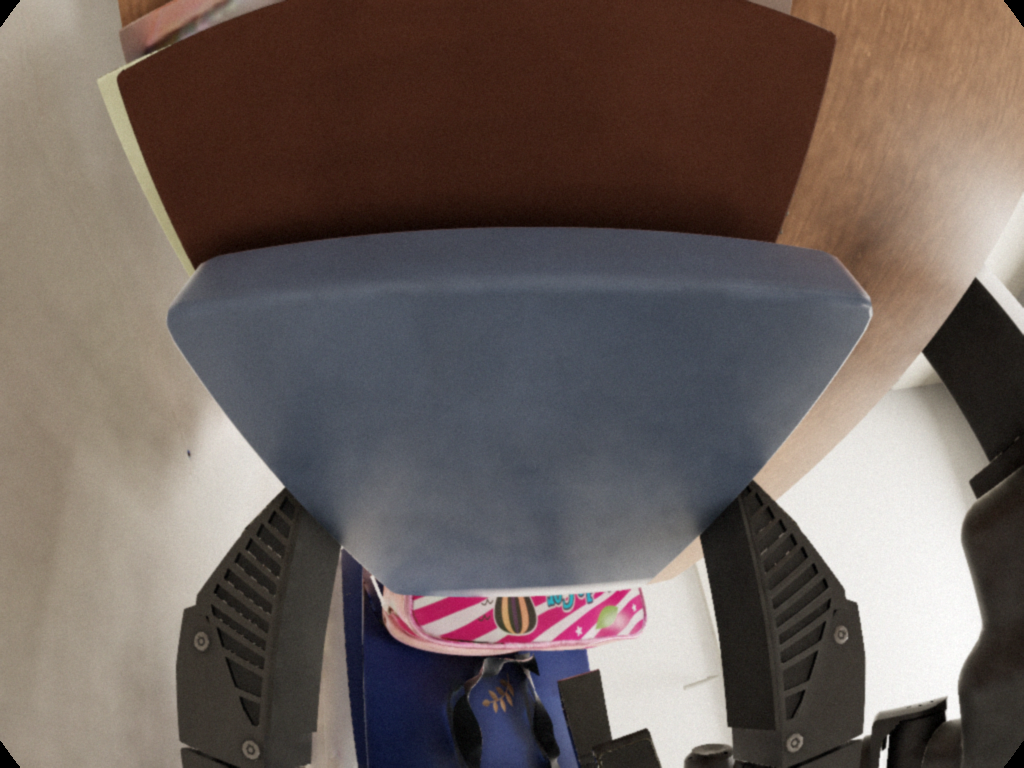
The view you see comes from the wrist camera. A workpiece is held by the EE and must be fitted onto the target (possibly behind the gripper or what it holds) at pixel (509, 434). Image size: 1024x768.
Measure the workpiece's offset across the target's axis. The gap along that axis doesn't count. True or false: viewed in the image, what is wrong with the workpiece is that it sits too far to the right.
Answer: True
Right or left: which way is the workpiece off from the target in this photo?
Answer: It's off to the right.
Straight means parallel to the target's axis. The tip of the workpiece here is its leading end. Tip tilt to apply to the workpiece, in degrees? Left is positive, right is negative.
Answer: +6°
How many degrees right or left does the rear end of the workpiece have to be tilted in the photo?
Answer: 6° right.
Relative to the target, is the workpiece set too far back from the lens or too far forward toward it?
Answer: Too far back from the lens, 11 mm.
